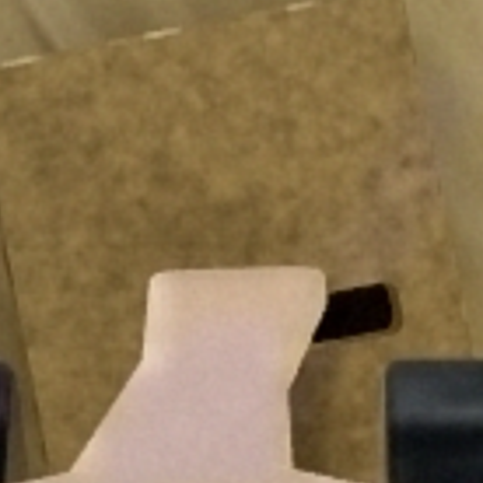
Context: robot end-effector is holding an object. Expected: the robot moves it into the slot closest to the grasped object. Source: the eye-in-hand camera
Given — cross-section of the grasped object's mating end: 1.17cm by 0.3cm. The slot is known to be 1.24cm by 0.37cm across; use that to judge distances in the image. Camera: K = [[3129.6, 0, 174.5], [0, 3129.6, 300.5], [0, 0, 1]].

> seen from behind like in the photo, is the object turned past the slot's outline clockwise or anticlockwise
clockwise

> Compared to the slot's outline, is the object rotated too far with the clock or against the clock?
with

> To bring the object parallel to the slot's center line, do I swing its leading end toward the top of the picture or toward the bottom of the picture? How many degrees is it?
down, 4 degrees

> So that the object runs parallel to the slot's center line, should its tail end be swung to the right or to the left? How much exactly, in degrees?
right, 1 degree

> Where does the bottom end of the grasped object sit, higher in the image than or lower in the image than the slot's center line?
higher

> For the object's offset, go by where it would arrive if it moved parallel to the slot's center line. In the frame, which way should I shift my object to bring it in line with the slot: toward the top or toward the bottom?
bottom

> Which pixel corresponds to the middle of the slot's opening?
(312, 323)

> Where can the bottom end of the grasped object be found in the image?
(238, 289)

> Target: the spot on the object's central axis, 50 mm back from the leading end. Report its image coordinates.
(219, 360)

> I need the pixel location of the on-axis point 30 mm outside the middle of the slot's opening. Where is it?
(320, 330)

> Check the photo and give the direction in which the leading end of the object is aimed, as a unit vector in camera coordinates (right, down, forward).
[0.04, -0.08, 1.00]

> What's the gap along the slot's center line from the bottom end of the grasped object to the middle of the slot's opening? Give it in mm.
Hard to tell when looking along the axis: probably 0 to 22 mm. A look from the side would help.

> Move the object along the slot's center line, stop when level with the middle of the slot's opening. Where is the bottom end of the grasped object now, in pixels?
(239, 289)

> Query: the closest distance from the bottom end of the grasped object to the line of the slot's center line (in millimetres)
6 mm
